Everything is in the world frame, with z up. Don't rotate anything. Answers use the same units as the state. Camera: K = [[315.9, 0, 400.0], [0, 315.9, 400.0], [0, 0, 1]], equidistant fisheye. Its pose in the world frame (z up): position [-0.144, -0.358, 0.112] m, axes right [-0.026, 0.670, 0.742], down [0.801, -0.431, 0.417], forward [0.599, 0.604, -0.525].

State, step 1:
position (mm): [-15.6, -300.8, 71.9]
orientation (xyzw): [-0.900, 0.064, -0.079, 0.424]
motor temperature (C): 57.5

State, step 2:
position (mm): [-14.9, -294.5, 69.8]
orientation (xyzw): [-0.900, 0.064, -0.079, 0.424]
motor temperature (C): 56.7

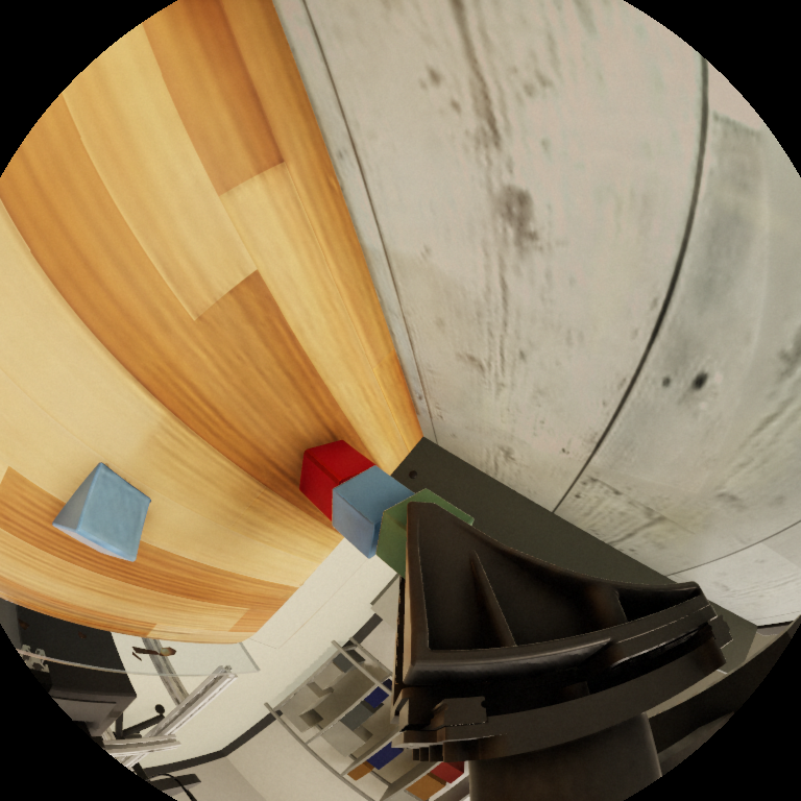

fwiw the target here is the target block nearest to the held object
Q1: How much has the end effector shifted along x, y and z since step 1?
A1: [0.7, 6.3, -2.1]
